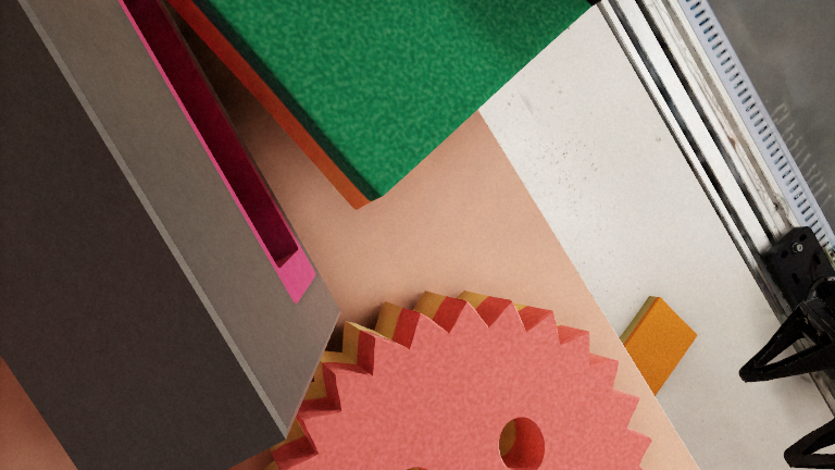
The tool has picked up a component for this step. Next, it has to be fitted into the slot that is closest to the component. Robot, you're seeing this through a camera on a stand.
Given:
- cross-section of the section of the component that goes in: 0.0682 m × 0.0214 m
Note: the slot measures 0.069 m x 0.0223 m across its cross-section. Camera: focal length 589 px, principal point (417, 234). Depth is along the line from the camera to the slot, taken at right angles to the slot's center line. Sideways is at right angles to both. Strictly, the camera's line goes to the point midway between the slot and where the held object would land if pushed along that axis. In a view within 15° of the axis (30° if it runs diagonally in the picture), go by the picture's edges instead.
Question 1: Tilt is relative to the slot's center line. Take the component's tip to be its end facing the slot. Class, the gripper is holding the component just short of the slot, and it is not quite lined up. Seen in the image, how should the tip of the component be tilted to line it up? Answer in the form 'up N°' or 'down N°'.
up 7°
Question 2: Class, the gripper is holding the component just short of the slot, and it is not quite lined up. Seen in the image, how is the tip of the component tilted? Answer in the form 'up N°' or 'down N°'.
down 7°
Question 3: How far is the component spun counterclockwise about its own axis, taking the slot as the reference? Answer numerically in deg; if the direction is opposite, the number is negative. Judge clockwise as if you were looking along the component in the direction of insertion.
-1
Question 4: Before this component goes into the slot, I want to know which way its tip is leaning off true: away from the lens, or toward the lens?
Toward the lens
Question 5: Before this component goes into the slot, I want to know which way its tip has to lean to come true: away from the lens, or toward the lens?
Away from the lens
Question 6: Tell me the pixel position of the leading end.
(261, 89)
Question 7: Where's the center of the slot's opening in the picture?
(211, 122)
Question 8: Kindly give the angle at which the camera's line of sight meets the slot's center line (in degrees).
74°
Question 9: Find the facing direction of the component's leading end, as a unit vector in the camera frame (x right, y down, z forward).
[-0.68, 0.65, -0.33]
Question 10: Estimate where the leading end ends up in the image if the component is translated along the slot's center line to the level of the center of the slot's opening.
(209, 118)
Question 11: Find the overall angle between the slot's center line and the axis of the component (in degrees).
28°
